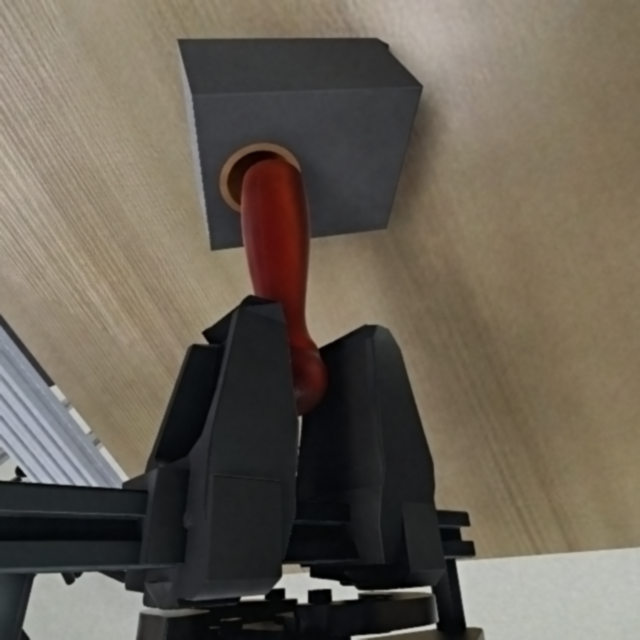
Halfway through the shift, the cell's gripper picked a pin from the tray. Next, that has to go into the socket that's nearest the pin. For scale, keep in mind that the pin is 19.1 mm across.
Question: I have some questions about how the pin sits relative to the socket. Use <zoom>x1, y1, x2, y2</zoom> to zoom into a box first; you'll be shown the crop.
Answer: <zoom>160, 60, 480, 380</zoom>
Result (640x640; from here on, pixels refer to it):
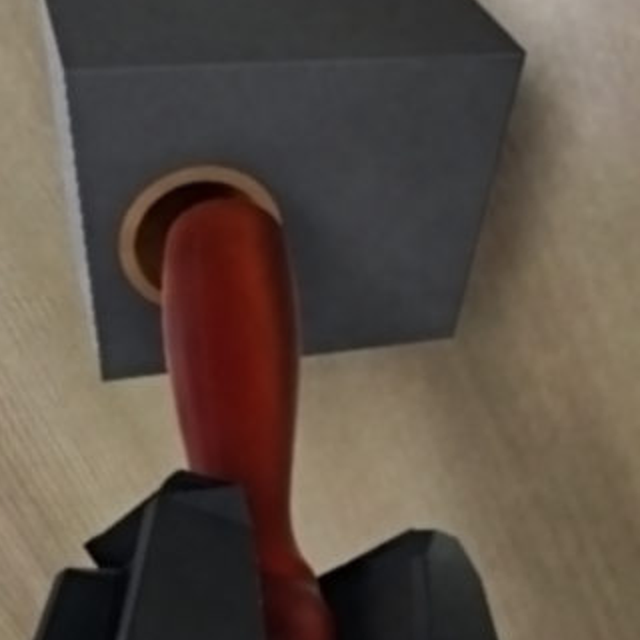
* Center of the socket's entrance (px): (202, 244)
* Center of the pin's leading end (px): (226, 245)
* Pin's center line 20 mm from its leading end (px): (233, 346)
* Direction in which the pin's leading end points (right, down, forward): [-0.10, -0.85, 0.52]
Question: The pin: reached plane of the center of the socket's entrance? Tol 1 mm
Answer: No
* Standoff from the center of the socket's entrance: 7.1 mm
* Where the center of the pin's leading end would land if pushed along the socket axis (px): (216, 218)
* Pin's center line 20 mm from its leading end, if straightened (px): (260, 329)
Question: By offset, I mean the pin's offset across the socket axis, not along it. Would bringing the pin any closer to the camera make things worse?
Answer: Yes
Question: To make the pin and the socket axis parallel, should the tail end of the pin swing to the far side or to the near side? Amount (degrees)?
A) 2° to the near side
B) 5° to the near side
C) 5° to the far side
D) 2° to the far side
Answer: B
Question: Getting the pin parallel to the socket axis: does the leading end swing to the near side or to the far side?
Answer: Far side
